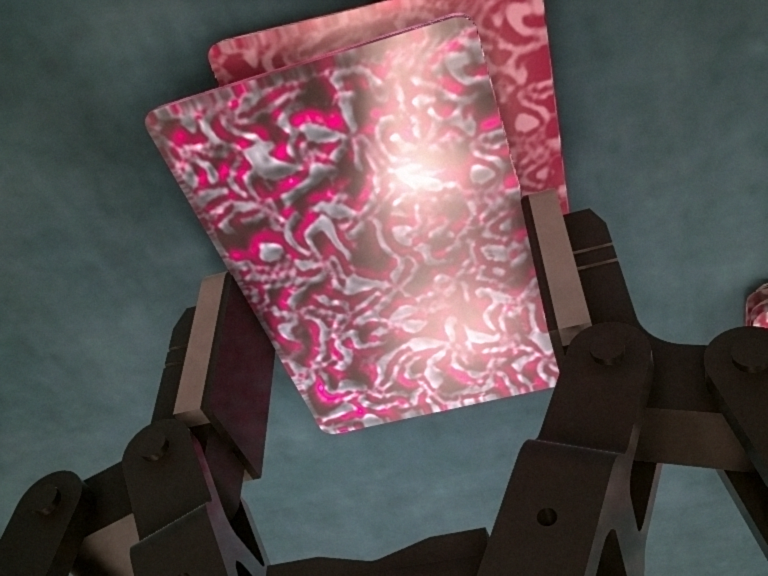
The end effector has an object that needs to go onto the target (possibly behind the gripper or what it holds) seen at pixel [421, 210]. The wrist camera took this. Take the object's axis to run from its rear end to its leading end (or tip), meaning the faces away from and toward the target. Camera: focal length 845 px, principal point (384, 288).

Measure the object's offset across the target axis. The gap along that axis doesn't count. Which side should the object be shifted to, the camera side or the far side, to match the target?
The camera side, 4.0 mm.

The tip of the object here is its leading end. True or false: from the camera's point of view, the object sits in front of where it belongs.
False

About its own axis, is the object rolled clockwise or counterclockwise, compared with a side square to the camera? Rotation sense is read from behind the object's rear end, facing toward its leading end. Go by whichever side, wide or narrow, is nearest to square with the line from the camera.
counterclockwise

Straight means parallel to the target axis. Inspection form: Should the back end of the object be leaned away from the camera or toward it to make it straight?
The back end should be leaned 3.1° away from the camera.

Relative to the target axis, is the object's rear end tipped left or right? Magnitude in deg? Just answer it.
0.7° left

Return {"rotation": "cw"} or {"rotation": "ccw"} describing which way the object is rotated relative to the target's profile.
{"rotation": "ccw"}
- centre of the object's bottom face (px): (386, 259)
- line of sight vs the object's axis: 39.3°
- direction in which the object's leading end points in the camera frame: [-0.01, -0.66, 0.75]
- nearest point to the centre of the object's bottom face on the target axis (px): (424, 241)
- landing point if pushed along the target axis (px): (384, 227)
